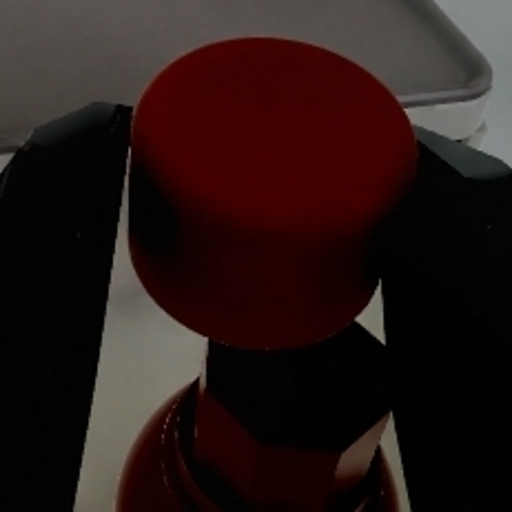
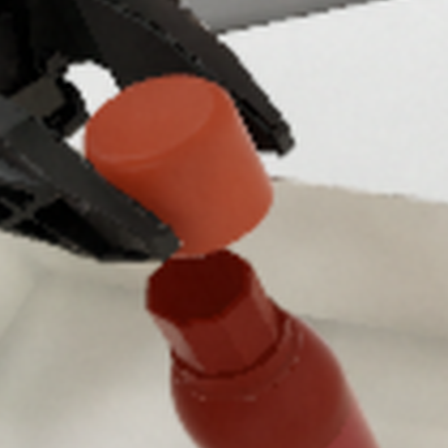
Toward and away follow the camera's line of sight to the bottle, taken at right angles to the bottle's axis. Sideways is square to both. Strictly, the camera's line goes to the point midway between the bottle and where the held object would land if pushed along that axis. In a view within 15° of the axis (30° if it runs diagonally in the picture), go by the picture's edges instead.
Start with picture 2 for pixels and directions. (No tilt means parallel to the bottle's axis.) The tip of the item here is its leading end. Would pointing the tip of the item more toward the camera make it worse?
Yes

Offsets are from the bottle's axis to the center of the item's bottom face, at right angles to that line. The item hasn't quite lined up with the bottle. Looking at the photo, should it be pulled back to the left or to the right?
It should be pulled back to the left.
